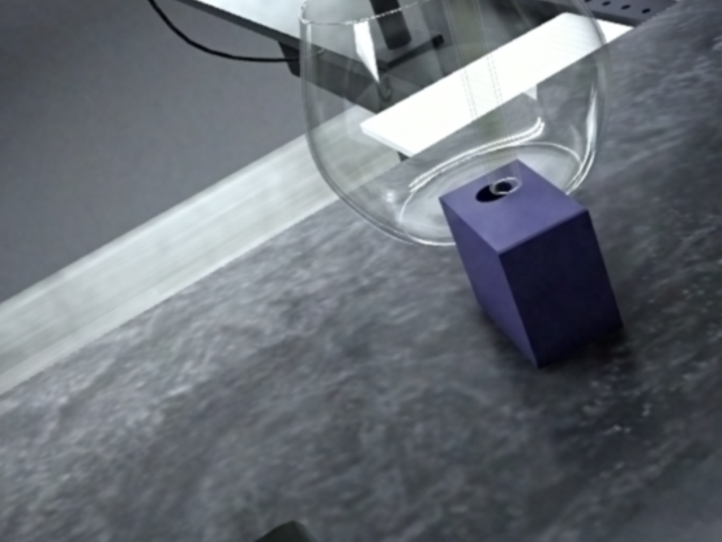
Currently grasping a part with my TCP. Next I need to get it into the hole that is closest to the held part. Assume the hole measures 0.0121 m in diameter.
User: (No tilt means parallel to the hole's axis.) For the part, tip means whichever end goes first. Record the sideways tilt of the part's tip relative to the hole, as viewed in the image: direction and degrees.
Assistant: Left, 4°

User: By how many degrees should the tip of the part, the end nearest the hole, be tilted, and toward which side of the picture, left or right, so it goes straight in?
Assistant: 4° to the right

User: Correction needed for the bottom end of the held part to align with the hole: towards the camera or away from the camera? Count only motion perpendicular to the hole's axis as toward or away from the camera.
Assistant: Away

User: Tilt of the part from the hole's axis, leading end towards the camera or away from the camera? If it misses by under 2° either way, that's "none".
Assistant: Away

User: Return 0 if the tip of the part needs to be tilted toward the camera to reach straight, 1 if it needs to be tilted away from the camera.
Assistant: 0
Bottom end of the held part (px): (506, 186)
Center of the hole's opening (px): (493, 191)
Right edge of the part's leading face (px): (521, 182)
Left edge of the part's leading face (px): (490, 191)
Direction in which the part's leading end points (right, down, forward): [0.27, 0.81, 0.53]
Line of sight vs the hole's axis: 64°
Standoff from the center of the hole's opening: 1 mm
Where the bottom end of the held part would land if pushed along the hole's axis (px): (507, 190)
